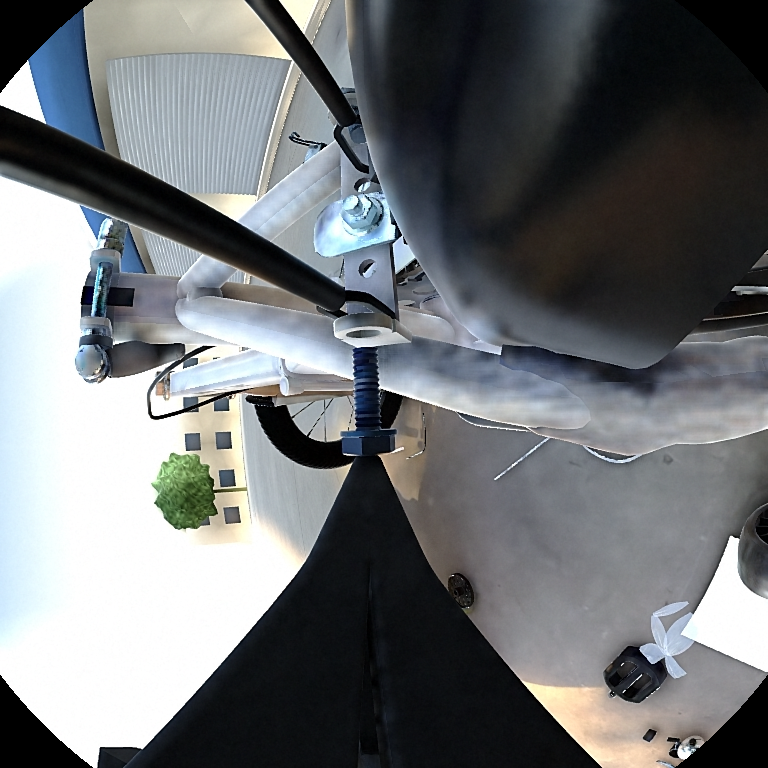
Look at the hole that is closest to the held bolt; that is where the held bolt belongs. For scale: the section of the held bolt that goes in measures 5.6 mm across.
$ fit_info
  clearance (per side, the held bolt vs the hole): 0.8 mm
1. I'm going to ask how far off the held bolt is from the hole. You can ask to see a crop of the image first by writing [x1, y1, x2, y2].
[300, 320, 480, 500]
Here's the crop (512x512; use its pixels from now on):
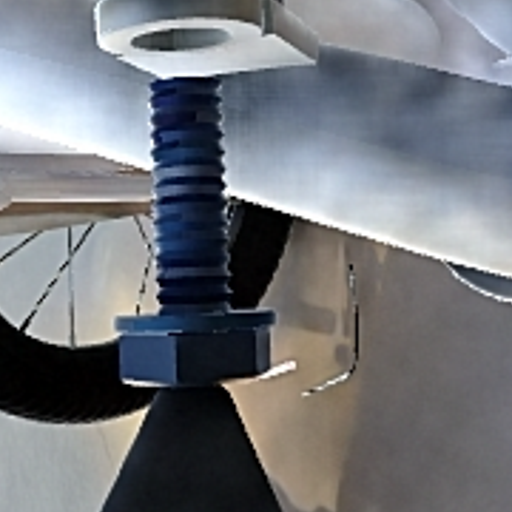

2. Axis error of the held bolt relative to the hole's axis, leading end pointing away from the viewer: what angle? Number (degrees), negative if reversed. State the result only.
+1

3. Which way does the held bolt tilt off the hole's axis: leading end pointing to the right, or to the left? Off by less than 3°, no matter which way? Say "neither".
neither

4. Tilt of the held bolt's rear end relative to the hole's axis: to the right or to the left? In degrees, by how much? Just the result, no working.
1° left

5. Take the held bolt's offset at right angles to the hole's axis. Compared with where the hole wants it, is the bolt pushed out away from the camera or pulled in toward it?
Pushed out

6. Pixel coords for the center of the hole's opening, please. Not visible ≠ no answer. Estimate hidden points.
[180, 39]

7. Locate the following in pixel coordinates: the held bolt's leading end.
[184, 85]

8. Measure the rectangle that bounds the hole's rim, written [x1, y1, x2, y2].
[131, 26, 230, 51]

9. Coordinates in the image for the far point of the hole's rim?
[181, 51]

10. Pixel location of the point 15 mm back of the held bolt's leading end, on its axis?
[193, 285]

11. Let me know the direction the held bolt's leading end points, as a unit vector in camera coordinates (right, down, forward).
[-0.05, -0.99, 0.12]

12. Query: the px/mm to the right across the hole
13.8

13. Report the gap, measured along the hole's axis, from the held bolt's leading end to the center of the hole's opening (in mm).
2.7

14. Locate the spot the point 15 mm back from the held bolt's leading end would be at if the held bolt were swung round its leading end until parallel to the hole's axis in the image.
[195, 285]

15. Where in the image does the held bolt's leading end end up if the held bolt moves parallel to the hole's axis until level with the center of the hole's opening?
[183, 49]
